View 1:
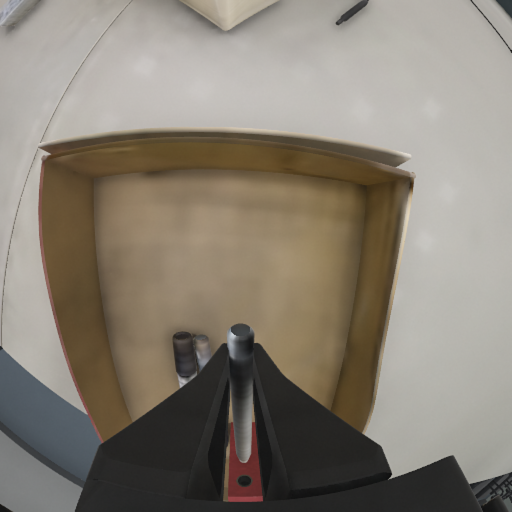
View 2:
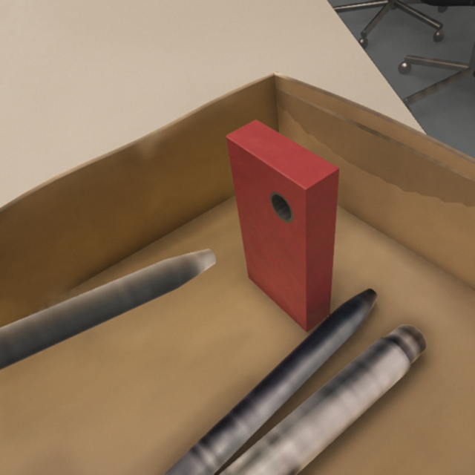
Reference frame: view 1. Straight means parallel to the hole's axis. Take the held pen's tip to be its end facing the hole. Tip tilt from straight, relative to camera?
13° away from the camera.
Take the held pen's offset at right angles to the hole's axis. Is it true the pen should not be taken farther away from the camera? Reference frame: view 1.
Yes
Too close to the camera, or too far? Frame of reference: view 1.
Too far.
